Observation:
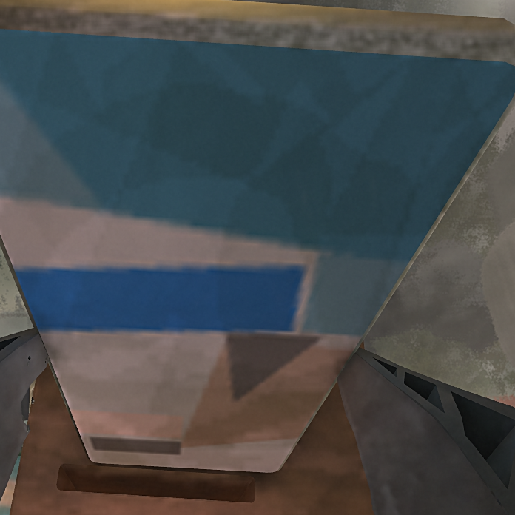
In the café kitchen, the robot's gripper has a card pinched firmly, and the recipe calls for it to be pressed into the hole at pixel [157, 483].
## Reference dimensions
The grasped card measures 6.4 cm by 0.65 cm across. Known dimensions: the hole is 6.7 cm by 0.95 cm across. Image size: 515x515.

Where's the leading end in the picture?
(184, 460)
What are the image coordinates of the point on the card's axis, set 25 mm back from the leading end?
(187, 423)
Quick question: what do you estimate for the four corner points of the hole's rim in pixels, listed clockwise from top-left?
(59, 463), (255, 476), (255, 503), (55, 489)
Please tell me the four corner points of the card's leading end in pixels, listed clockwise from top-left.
(93, 446), (274, 457), (275, 474), (91, 464)
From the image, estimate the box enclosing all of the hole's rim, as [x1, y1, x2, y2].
[55, 463, 255, 503]
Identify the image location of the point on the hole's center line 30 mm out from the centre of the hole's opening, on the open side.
(157, 449)
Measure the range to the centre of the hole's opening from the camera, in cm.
14.2 cm
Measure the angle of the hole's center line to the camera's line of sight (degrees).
18
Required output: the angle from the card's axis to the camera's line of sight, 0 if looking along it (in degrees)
25
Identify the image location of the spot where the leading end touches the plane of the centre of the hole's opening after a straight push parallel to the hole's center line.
(183, 464)
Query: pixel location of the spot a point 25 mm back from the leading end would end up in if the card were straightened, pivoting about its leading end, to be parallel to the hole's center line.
(189, 428)
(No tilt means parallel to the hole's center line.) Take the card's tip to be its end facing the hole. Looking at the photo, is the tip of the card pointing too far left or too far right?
It's pointing too far right.
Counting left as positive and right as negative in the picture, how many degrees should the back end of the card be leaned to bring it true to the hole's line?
-2°
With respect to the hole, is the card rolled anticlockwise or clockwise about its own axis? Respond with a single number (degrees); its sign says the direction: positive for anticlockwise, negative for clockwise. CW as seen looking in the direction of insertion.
0
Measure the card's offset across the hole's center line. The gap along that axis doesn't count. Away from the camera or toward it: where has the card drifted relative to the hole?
Away from it
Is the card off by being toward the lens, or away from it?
Away from the lens, 7.7 mm.
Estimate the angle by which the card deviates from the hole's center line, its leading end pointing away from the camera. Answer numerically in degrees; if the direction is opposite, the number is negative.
-3
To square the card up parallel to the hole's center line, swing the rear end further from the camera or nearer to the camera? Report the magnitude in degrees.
3° nearer
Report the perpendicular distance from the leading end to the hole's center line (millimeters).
11.3
